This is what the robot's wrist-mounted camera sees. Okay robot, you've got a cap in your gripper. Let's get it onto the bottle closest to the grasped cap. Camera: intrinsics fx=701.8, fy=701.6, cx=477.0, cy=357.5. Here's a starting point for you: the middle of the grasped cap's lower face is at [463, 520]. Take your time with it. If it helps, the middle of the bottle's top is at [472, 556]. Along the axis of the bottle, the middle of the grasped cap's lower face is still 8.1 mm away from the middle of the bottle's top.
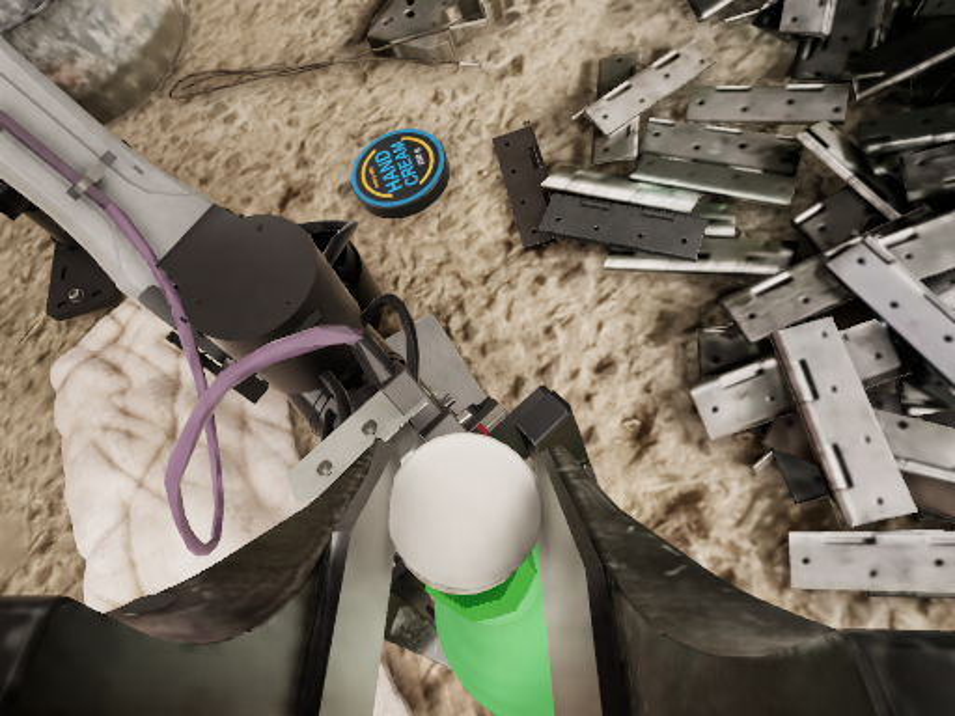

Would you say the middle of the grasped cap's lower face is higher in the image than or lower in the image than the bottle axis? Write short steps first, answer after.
Leading end at [463, 520], bottle at [472, 556]
Gap along the axis ≈ 8.1 mm
Pushed straight on, it lands at [472, 528]
Its miss has a component of 27.9 px up in the image
Scale that way ≈ 4.63 px/mm
Offset = 27.9 / 4.63 = 6.0 mm
=> higher
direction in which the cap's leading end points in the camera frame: [-0.04, 0.37, 0.93]
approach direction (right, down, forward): [0.23, 0.43, 0.87]
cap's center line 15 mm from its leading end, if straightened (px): [443, 502]
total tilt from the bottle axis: 16°
